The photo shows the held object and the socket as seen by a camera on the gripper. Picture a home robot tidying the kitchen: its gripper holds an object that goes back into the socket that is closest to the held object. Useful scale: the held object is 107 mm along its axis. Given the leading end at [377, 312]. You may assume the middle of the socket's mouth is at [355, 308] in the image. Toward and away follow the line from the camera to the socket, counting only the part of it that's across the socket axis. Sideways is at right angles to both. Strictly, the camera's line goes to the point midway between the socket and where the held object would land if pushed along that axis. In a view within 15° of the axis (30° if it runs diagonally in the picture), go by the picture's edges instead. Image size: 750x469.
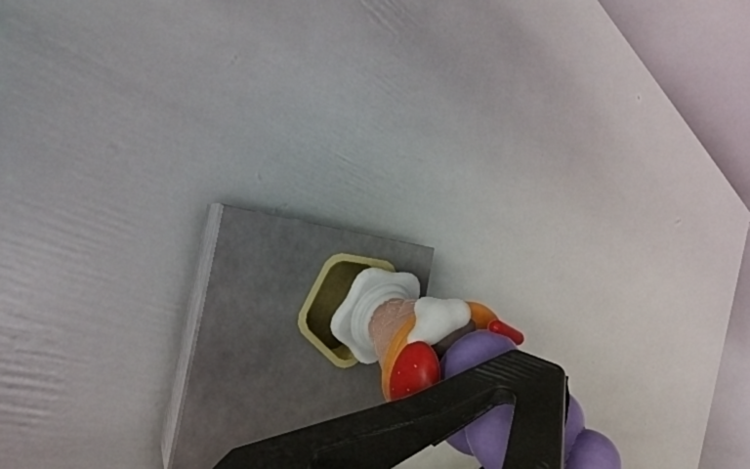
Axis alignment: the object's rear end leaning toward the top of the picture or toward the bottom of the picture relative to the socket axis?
Down
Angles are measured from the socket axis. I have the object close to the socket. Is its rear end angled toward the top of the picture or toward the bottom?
Bottom
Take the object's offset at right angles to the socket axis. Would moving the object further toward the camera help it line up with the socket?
Yes
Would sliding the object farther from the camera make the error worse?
Yes
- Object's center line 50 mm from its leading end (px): [459, 373]
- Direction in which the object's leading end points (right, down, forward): [-0.51, -0.22, 0.83]
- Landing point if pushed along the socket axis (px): [368, 308]
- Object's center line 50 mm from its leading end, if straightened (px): [463, 348]
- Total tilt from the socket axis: 10°
